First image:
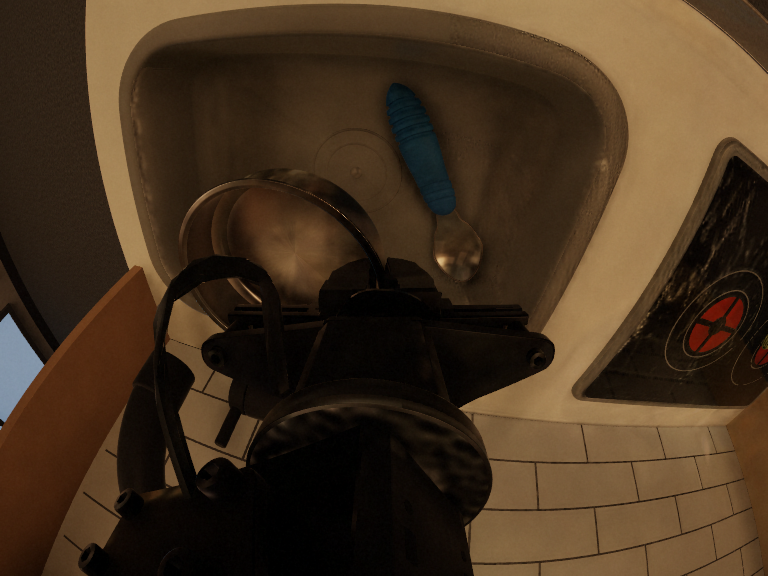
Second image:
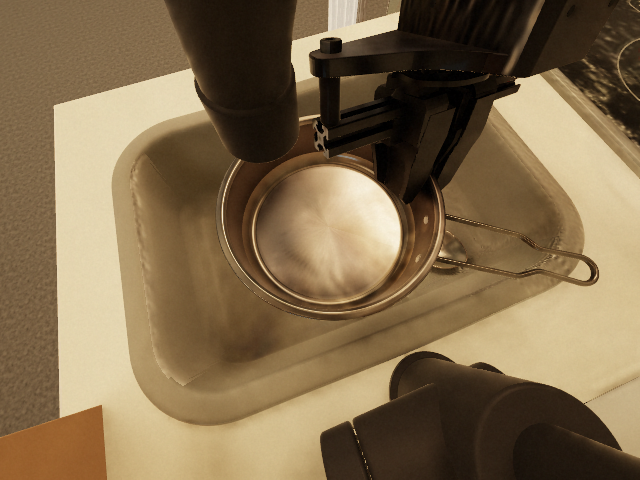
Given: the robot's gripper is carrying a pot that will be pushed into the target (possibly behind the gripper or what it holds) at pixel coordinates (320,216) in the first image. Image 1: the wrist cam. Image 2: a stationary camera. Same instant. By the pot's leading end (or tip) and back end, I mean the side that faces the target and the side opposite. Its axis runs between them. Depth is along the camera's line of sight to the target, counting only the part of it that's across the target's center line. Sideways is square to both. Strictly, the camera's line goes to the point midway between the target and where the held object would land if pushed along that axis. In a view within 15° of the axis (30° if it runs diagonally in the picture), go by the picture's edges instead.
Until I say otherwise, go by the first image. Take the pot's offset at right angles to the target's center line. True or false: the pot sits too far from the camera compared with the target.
True
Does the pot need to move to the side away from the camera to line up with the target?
No
